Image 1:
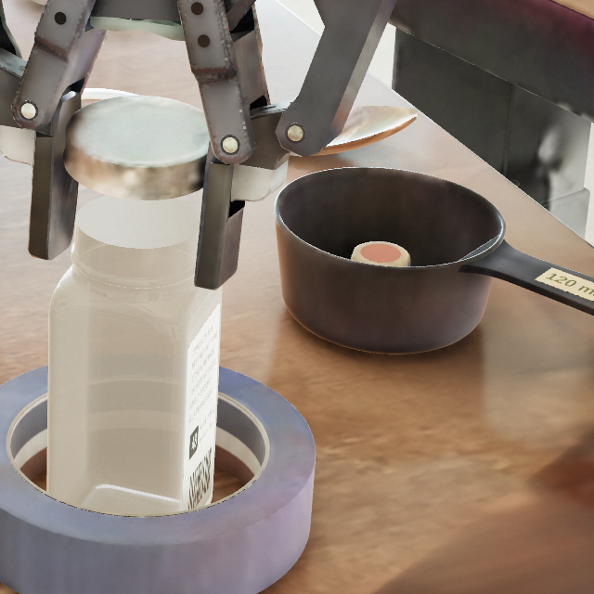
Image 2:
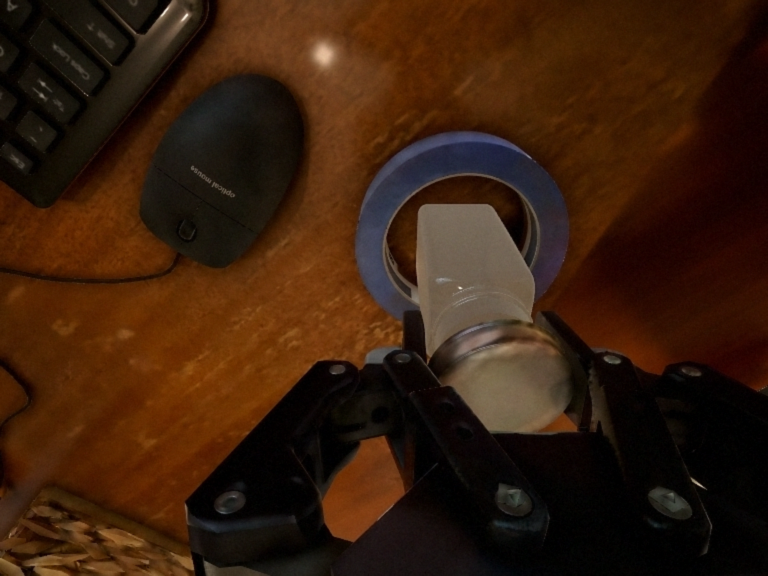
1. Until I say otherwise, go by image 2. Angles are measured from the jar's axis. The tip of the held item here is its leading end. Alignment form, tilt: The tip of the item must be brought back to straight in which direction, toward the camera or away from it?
The tip must be brought back 4° away from the camera.
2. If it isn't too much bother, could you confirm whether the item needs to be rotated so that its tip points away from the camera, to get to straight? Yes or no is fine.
Yes
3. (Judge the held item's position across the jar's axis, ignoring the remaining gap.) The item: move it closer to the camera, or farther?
Farther
